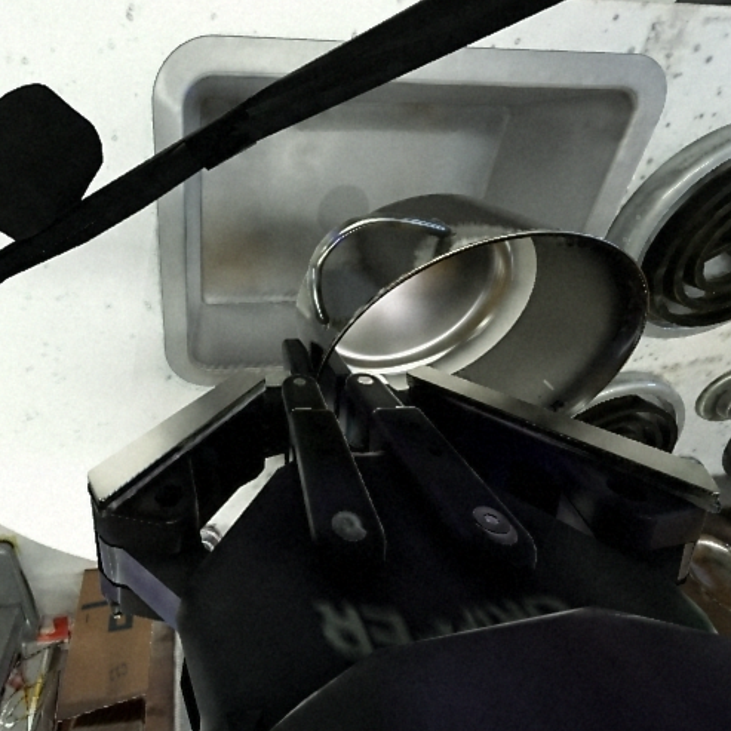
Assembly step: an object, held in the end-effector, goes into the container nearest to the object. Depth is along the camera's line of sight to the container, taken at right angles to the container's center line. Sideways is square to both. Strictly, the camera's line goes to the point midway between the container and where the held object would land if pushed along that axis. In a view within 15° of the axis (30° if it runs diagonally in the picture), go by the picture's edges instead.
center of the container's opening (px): (392, 244)
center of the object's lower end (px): (399, 292)
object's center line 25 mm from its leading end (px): (424, 321)
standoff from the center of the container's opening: 12.2 mm
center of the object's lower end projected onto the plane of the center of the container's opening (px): (388, 283)

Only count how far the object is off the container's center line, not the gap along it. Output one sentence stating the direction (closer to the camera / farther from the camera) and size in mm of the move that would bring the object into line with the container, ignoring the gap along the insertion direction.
Move it 15.5 mm closer to the camera.

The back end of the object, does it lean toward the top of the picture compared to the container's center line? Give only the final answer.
no

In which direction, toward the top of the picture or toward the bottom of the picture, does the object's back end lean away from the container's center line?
down
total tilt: 7°
